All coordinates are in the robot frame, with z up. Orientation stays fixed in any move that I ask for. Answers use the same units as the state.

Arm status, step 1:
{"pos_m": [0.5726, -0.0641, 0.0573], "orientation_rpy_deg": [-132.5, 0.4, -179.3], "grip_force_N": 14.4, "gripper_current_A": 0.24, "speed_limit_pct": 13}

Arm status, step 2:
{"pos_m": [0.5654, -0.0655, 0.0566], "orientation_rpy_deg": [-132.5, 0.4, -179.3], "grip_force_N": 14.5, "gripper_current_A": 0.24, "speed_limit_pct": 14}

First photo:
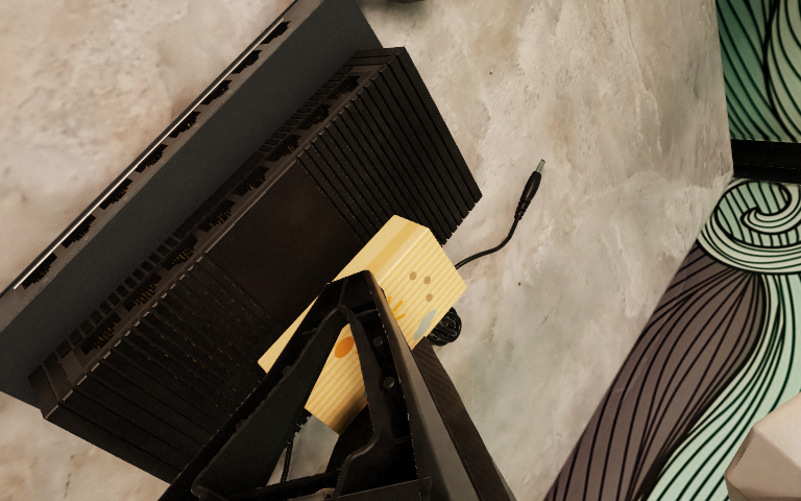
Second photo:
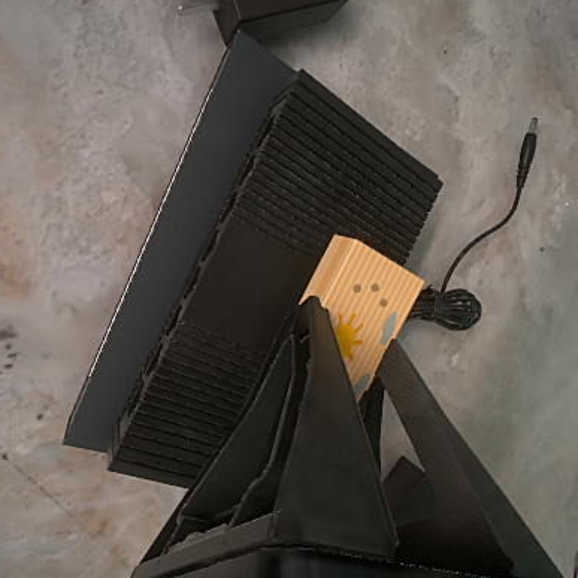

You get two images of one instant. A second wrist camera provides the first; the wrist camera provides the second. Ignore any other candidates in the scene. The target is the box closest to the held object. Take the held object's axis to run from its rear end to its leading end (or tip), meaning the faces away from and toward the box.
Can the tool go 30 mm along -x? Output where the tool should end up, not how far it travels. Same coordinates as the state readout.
[0.5354, -0.0655, 0.0566]
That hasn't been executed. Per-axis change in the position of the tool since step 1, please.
[-0.0072, -0.0014, -0.0007]
